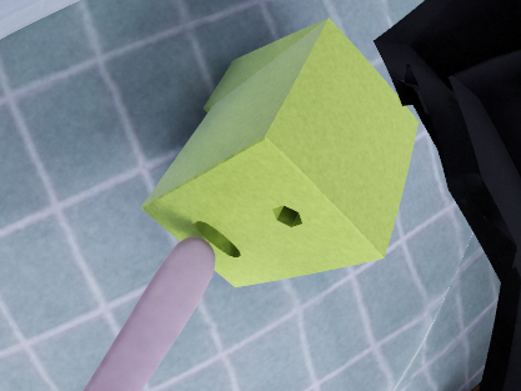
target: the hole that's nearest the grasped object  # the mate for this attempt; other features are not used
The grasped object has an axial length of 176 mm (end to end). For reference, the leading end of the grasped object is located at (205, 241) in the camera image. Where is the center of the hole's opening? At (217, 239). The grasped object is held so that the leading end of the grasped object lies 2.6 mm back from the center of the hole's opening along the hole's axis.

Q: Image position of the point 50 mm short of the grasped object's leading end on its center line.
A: (118, 376)

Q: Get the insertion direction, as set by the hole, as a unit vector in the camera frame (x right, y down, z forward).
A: [0.51, -0.69, 0.51]

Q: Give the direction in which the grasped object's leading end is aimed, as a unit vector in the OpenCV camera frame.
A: [0.52, -0.69, 0.50]

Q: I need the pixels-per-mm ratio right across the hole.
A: 3.1

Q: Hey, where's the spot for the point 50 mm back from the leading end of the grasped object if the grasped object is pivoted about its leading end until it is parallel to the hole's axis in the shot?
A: (120, 377)

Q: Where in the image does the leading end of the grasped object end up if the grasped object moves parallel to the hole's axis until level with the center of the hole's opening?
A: (209, 235)
